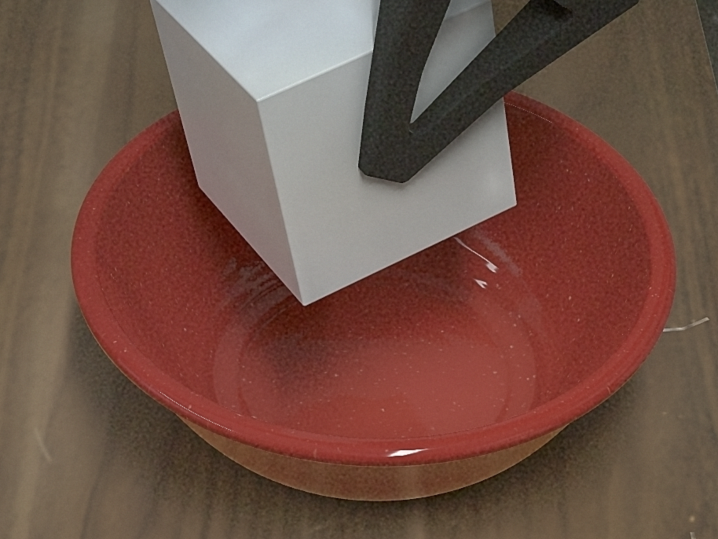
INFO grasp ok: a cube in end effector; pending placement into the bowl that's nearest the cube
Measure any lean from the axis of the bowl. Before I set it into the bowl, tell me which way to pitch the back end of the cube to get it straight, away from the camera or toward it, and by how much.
Toward the camera by 2°
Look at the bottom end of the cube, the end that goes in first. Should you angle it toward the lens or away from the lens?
away
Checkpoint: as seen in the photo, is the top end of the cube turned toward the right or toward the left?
left
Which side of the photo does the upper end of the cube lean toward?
The left.
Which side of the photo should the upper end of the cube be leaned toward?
The right.
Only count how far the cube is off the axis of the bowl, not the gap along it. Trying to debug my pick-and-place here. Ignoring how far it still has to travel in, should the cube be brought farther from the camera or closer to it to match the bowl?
Closer
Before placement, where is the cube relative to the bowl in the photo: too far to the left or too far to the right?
It's too far to the left.
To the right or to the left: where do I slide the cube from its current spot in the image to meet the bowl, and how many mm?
To the right, 5.7 mm
